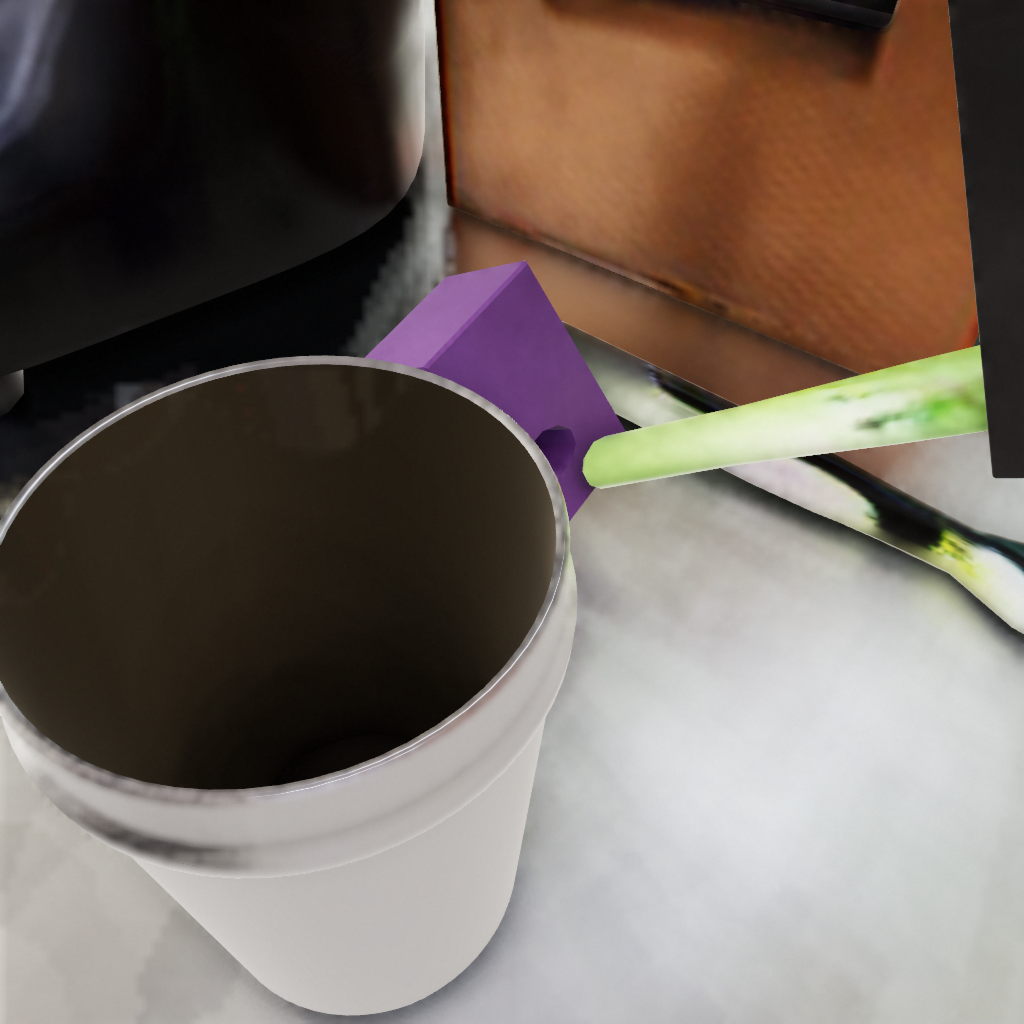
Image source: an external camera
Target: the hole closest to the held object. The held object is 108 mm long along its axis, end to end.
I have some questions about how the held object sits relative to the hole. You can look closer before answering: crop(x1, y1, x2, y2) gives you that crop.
crop(390, 270, 800, 680)
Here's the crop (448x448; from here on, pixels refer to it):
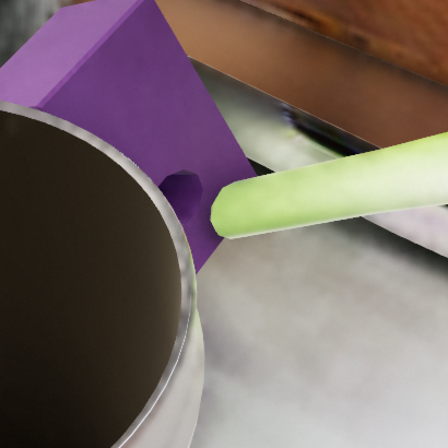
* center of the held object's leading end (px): [222, 212]
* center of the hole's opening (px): [176, 200]
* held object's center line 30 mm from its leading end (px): [392, 178]
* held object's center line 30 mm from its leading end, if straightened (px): [381, 216]
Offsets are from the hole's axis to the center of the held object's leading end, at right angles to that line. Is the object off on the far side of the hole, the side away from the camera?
Yes
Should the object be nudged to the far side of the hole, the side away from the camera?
No
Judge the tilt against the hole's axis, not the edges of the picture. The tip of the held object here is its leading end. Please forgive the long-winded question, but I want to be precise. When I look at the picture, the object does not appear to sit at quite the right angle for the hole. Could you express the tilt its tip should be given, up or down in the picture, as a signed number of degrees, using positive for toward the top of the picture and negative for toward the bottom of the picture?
+10°
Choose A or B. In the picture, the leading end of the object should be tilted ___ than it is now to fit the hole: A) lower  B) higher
B
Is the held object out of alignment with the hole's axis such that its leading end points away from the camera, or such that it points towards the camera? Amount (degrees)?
towards, 6 degrees
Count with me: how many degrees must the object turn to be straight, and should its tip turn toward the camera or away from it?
6 degrees, away from the camera.
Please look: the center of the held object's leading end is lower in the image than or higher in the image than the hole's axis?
lower
